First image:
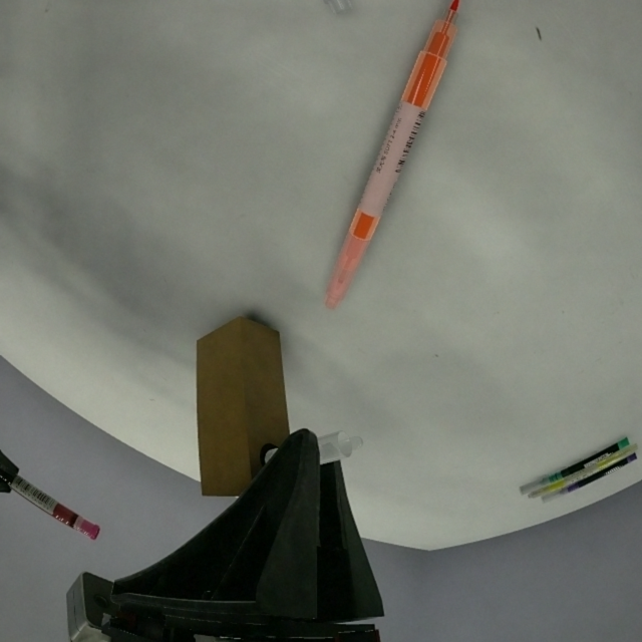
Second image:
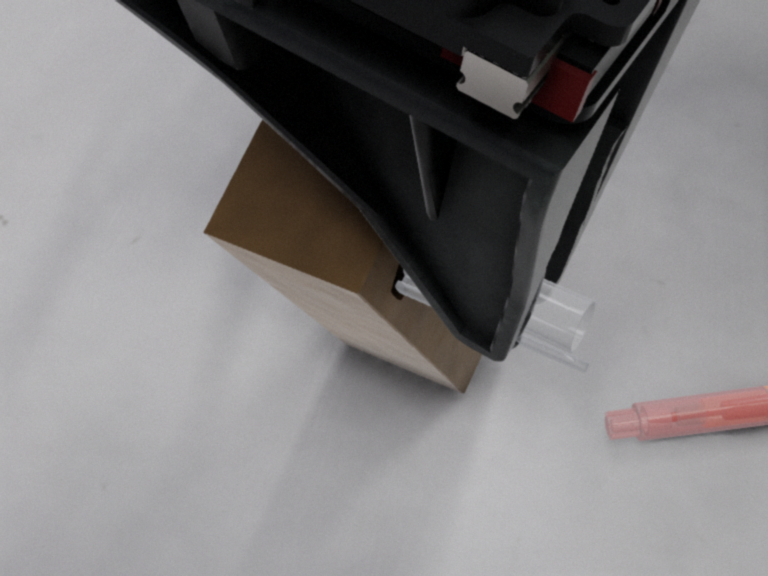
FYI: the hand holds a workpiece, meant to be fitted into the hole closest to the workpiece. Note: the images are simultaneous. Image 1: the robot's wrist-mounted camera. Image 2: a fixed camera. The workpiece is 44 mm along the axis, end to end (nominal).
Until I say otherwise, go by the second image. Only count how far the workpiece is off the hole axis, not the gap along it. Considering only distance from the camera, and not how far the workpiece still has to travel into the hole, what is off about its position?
It is too close to the camera
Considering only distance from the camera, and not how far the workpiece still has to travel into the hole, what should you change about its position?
Move it farther from the camera
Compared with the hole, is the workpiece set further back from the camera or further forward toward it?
Further forward
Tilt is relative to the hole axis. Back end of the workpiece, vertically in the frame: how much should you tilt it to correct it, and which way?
4°, up
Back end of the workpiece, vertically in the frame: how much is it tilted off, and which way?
4°, down
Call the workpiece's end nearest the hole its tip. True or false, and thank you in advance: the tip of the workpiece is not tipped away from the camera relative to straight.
True
